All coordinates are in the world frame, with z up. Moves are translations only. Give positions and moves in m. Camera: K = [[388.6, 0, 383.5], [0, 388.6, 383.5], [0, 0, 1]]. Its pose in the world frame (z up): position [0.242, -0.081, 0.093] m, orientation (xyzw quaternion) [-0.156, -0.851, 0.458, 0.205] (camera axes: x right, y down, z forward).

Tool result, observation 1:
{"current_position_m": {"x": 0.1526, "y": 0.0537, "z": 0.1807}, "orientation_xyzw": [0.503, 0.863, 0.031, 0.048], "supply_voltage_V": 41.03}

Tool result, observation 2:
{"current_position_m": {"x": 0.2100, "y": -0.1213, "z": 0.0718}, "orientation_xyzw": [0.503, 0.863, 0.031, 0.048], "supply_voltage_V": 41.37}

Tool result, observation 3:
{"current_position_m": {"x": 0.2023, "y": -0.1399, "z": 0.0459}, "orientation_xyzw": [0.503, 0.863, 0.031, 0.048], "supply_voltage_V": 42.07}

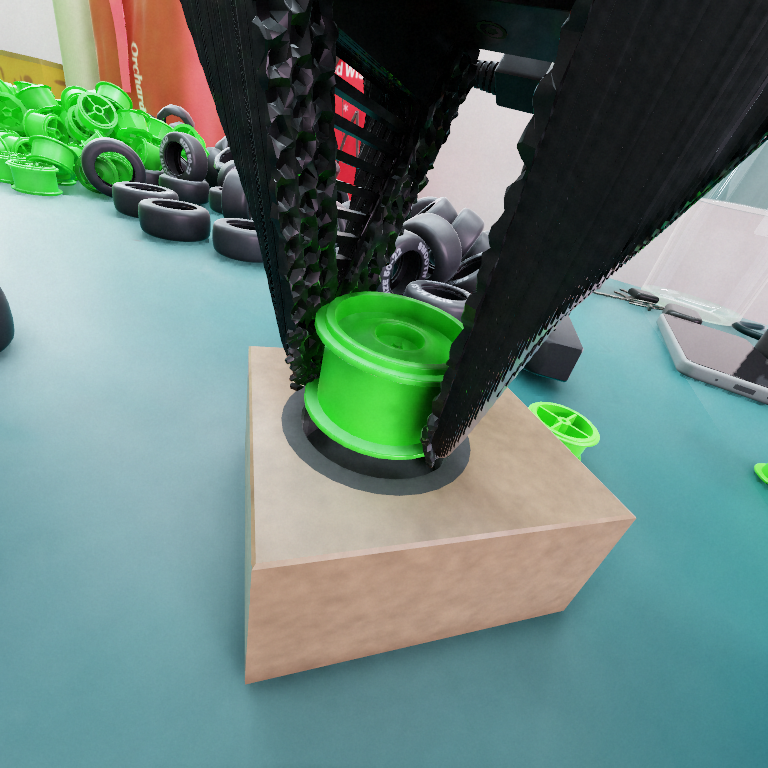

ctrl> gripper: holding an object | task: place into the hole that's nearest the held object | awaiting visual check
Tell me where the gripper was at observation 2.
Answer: {"x": 0.2100, "y": -0.1213, "z": 0.0718}
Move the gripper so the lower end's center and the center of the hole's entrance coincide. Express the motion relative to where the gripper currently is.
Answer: {"x": -0.0009, "y": -0.0002, "z": -0.0045}
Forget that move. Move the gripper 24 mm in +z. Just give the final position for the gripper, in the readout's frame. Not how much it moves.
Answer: {"x": 0.2023, "y": -0.1399, "z": 0.0699}
